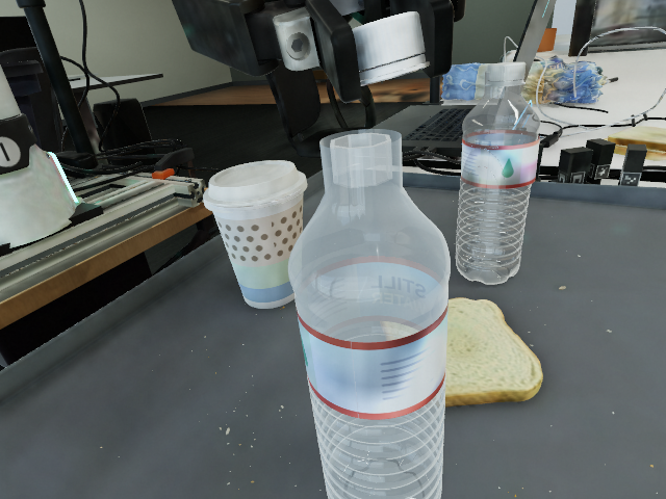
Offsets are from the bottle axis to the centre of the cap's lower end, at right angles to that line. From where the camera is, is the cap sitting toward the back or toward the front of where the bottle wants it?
back
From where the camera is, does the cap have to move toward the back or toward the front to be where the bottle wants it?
front
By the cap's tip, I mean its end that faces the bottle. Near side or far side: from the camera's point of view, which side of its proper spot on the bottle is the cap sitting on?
Far side
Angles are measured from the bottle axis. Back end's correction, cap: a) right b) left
a
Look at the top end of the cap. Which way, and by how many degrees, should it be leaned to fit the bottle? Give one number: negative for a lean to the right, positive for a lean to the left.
-10°
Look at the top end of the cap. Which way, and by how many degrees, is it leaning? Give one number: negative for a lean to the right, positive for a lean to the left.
+10°
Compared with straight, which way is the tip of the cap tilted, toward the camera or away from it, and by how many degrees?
Toward the camera, 4°
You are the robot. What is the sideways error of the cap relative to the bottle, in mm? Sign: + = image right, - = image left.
+11 mm
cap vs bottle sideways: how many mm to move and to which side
11 mm, left
